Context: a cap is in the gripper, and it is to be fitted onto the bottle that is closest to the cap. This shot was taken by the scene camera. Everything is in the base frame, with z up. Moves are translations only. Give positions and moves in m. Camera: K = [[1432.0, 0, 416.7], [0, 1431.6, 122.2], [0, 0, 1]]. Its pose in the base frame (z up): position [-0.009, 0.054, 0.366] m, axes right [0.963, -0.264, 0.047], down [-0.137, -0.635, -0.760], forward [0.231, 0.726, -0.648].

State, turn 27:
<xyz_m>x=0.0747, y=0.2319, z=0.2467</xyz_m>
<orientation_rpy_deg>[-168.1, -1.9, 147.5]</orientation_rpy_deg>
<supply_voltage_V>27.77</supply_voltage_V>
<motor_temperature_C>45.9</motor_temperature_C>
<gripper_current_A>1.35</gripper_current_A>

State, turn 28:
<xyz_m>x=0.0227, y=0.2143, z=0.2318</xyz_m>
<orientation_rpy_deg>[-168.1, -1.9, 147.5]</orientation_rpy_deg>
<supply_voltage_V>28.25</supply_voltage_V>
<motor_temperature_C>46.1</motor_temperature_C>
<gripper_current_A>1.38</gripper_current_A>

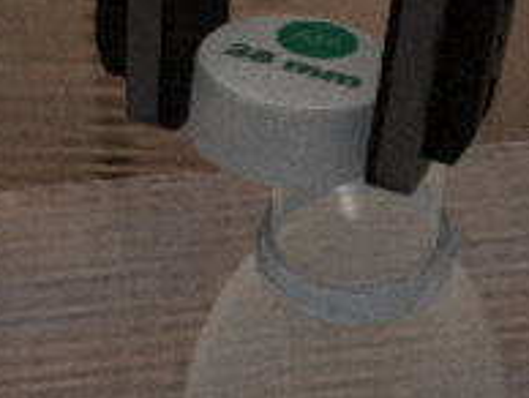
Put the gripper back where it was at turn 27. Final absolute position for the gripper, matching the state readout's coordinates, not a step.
x=0.0747, y=0.2319, z=0.2467
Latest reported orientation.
[-168.1, -1.9, 147.5]
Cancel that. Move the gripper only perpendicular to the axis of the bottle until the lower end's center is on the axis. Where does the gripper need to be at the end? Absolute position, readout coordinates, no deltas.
x=0.0321, y=0.2099, z=0.2318
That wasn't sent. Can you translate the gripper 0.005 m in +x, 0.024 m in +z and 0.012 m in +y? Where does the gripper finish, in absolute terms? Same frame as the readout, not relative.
x=0.0277, y=0.2263, z=0.2558
